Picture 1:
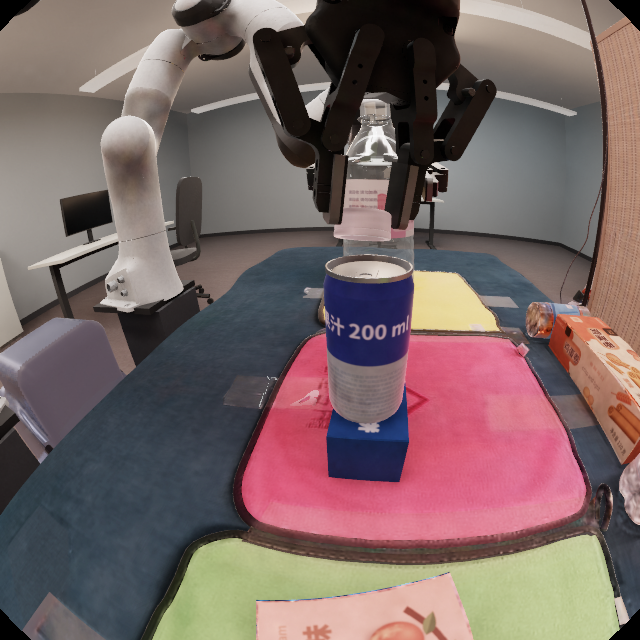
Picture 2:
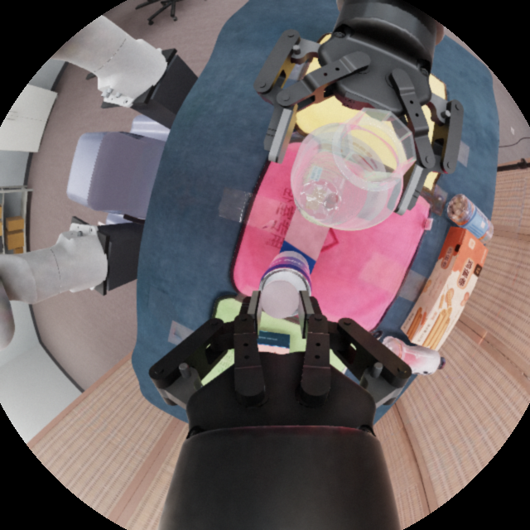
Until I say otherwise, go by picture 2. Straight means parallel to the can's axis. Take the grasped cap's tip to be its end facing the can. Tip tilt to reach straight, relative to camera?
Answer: 15.6° toward the camera.
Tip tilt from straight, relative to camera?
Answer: 15.6° away from the camera.
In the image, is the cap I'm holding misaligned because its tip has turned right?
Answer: No
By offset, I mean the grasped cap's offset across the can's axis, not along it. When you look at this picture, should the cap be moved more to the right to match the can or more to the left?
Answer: right
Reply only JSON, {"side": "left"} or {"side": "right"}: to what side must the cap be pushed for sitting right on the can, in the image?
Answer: {"side": "right"}
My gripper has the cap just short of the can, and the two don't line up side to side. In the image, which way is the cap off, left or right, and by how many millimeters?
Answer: Left, 3.8 mm
